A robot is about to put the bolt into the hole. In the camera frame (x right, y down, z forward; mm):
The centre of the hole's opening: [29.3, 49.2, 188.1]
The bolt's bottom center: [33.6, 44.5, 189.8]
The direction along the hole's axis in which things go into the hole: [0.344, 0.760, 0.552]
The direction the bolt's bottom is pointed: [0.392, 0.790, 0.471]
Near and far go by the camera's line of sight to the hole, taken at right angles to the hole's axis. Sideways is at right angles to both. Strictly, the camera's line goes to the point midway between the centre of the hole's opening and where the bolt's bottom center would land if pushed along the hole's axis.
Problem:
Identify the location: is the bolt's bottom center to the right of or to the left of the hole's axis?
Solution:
Right
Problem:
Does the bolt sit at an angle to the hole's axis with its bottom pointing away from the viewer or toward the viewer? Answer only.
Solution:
Toward
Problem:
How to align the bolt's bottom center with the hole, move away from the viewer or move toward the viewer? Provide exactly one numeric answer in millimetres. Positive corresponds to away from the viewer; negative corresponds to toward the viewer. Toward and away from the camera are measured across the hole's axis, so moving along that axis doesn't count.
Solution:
-3.1
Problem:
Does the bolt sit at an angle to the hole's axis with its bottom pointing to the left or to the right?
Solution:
Right
